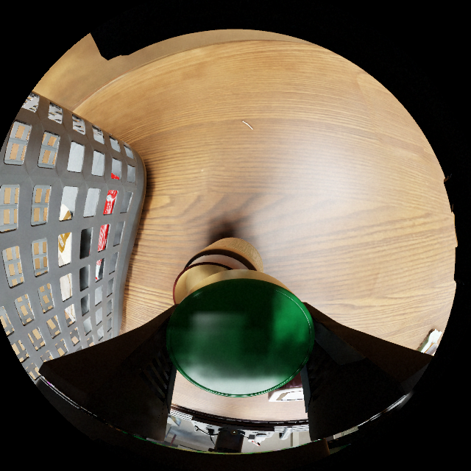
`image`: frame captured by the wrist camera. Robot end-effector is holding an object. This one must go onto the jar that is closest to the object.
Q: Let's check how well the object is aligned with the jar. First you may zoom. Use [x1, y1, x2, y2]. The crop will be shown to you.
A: [150, 180, 410, 440]
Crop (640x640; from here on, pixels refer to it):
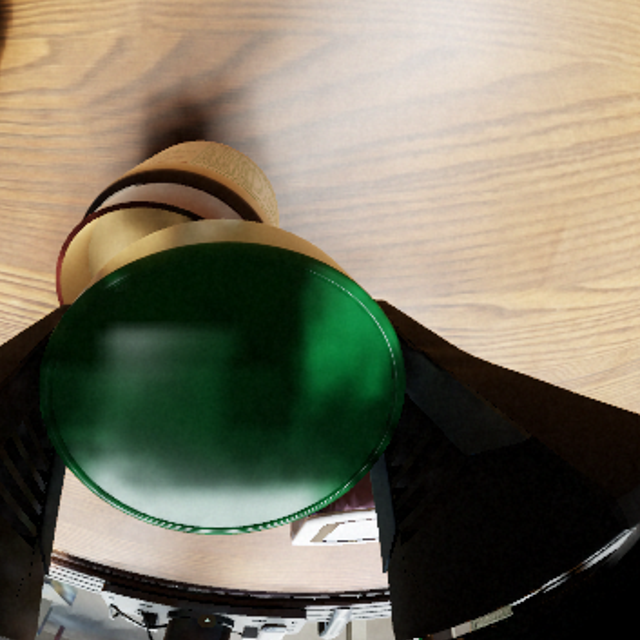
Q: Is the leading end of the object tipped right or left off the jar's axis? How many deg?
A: 5° left
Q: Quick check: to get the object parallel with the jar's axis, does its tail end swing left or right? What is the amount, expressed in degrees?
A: 5° left
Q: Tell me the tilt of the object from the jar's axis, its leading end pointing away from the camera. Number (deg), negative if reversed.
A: +13
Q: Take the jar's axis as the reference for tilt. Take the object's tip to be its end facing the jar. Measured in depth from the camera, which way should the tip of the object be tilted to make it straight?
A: Toward the camera
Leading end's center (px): (221, 369)
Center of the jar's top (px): (153, 305)
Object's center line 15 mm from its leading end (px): (223, 407)
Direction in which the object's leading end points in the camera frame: [-0.01, 0.04, 1.00]
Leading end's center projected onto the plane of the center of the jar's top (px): (232, 315)
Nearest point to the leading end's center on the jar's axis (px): (125, 353)
